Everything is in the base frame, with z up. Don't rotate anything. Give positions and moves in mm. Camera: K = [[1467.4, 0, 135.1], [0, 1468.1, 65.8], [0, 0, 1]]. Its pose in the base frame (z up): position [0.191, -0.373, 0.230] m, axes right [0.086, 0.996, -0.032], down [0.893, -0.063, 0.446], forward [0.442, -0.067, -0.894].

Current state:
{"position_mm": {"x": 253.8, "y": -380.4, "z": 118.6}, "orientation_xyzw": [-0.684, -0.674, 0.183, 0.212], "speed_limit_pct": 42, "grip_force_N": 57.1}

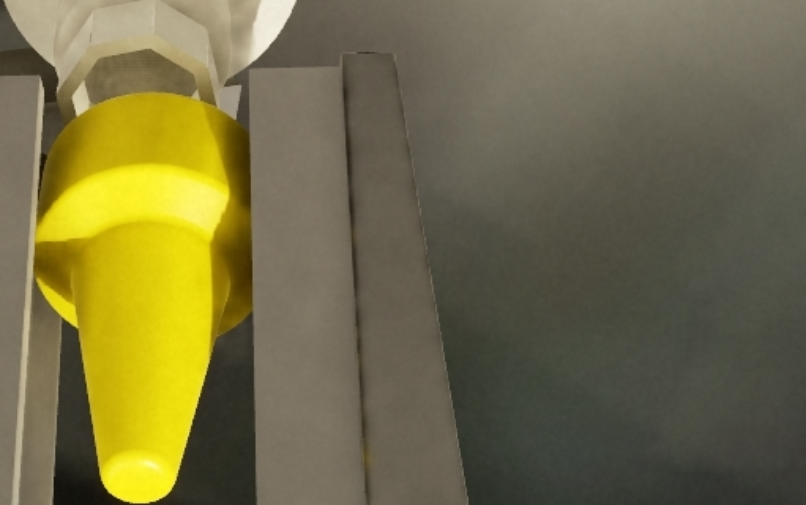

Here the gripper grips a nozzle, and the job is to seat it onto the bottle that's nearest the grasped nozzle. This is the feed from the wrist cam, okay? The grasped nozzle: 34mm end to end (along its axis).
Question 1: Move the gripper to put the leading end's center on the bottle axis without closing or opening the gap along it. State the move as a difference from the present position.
{"x": -2.5, "y": -1.7, "z": 0.0}
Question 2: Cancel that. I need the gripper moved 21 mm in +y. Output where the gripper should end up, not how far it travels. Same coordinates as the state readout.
{"x": 253.8, "y": -359.4, "z": 118.6}
